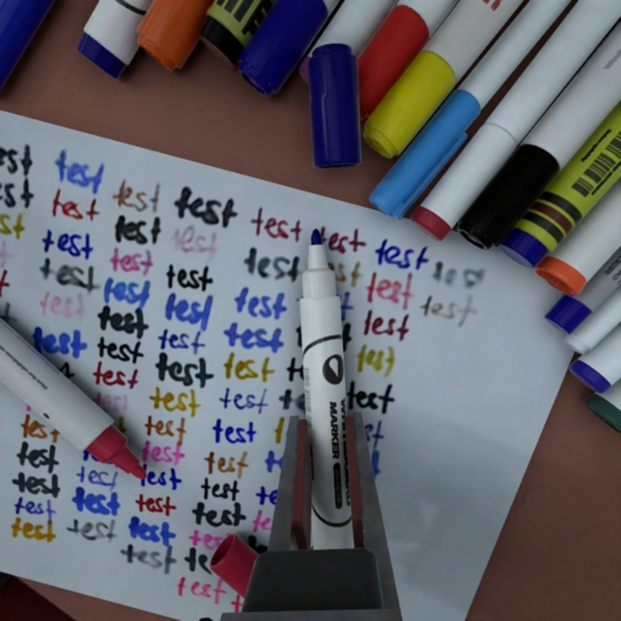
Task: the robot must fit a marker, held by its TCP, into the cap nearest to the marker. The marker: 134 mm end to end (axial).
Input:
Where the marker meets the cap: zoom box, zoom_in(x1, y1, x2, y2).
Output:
zoom_in(210, 100, 410, 300)
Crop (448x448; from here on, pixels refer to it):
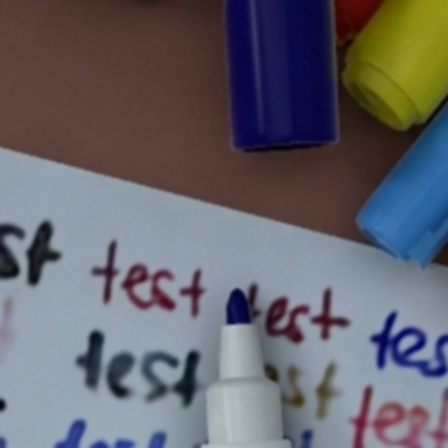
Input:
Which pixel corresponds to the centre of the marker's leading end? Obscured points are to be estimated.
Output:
(236,287)
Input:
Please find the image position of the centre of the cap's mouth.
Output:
(285,147)
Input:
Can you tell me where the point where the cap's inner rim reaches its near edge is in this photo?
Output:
(286,143)
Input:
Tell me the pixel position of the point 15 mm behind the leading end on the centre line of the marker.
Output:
(241,373)
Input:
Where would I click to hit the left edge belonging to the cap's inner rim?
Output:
(240,150)
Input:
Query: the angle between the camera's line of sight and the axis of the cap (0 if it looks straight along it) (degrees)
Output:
86.1
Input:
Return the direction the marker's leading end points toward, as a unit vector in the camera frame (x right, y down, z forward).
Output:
[-0.06, -1.00, -0.03]
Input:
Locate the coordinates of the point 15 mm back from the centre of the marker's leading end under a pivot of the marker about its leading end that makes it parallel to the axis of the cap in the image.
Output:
(242,372)
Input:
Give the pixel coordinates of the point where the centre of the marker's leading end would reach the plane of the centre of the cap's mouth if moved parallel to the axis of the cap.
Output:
(228,157)
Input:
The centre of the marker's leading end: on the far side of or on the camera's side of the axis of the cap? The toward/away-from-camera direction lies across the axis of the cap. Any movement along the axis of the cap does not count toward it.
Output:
far side
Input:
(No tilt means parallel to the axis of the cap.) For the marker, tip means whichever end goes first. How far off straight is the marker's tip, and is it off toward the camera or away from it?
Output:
13.7°, away from the camera
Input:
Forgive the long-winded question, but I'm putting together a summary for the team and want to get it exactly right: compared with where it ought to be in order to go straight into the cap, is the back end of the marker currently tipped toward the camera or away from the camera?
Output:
Toward
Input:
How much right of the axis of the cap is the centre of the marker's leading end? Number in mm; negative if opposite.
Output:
-9.0
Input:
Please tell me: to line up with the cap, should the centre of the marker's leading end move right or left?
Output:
right
